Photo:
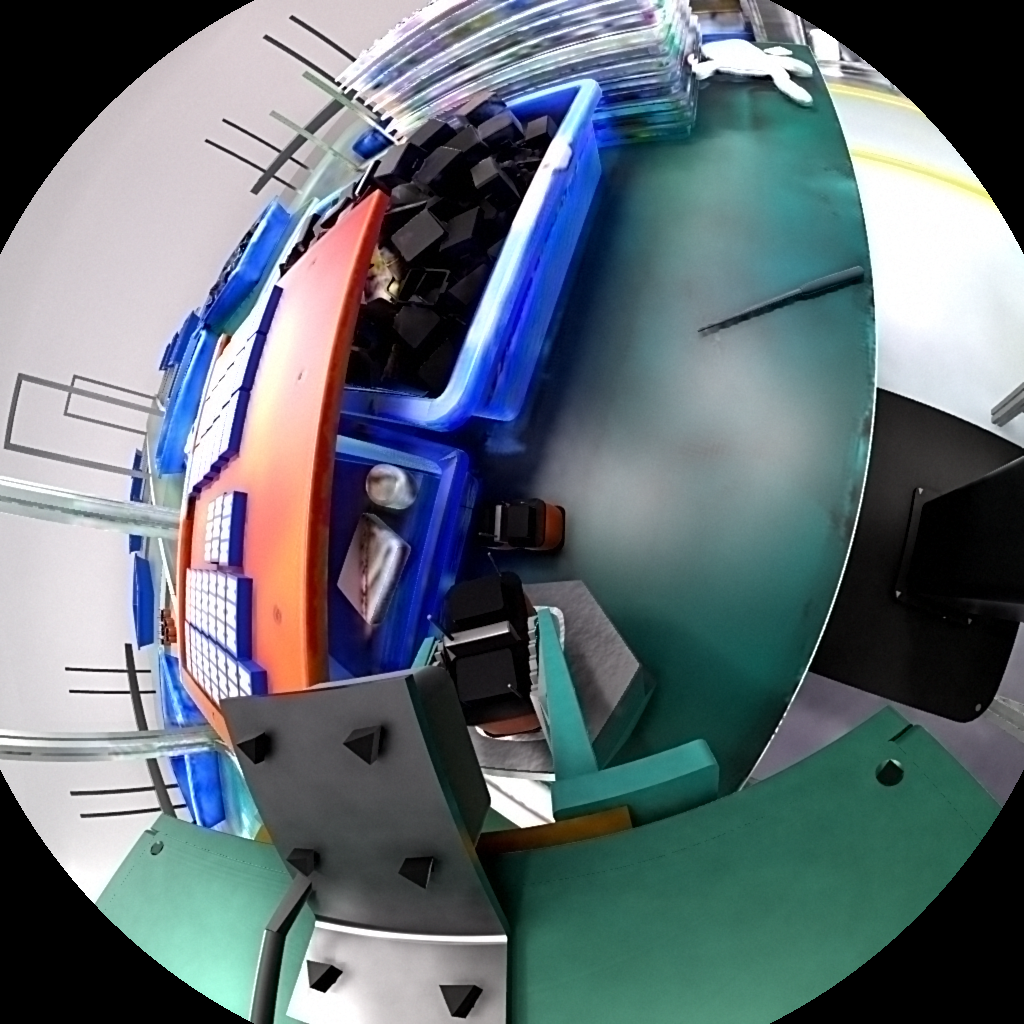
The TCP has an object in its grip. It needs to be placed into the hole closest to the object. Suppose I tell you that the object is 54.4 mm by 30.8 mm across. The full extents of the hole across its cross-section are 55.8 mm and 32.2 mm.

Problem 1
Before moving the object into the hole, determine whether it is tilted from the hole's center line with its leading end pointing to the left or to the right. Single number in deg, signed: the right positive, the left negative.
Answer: -3
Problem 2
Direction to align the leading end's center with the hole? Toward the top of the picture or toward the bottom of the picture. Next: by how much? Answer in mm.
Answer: 4.1 mm up
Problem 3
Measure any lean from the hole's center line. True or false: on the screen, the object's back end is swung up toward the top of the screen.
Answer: False
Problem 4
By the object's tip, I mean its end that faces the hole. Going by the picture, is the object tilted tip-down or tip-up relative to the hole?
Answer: tip-up
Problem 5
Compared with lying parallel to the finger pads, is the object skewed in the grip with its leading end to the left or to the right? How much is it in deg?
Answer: 1° right
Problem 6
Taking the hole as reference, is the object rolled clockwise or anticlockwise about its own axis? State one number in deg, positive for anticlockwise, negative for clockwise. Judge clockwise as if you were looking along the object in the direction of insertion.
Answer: 15
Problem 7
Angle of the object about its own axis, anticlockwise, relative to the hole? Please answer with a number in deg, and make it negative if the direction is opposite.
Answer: 15
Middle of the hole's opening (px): [520, 669]
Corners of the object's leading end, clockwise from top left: [470, 620], [535, 603], [561, 724], [485, 740]
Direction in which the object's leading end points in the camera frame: [0.26, 0.63, 0.73]
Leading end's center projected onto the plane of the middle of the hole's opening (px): [520, 678]
